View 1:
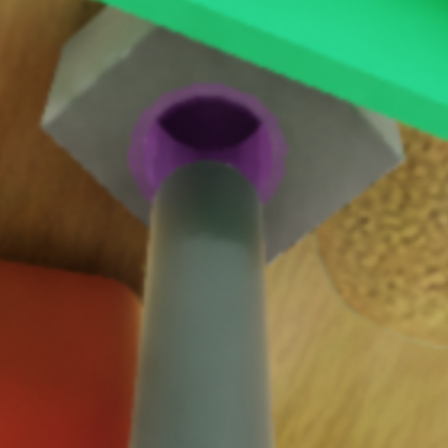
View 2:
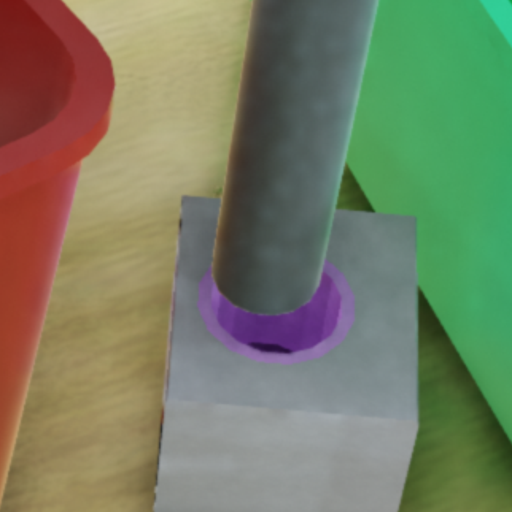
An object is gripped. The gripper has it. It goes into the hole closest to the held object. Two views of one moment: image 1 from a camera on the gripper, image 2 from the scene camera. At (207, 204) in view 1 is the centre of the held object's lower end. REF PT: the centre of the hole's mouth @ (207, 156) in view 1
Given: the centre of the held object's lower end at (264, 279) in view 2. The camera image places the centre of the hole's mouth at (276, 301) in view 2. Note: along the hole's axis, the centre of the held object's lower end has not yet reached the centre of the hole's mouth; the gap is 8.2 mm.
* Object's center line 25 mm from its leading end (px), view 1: (205, 291)
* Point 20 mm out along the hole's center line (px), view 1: (204, 220)
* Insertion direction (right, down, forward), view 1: [0.05, -0.48, 0.87]
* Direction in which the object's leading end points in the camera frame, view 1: [0.04, -0.46, 0.89]
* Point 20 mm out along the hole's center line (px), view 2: (290, 212)
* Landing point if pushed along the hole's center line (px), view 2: (259, 315)
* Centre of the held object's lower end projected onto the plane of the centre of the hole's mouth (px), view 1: (208, 179)

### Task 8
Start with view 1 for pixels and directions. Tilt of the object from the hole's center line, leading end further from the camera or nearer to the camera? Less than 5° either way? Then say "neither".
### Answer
neither

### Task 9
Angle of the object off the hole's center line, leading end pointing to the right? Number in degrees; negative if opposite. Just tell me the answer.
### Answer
0

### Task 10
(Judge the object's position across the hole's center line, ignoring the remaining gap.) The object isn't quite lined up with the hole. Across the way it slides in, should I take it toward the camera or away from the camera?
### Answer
toward

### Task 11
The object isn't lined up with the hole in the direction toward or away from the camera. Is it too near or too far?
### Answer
Too far

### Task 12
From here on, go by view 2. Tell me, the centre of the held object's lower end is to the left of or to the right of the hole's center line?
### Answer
Left

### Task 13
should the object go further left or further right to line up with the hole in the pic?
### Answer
further right

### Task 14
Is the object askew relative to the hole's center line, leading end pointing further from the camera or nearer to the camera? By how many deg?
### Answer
Nearer, 1°

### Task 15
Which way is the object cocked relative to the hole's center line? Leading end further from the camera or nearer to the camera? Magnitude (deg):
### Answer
Nearer, 1°
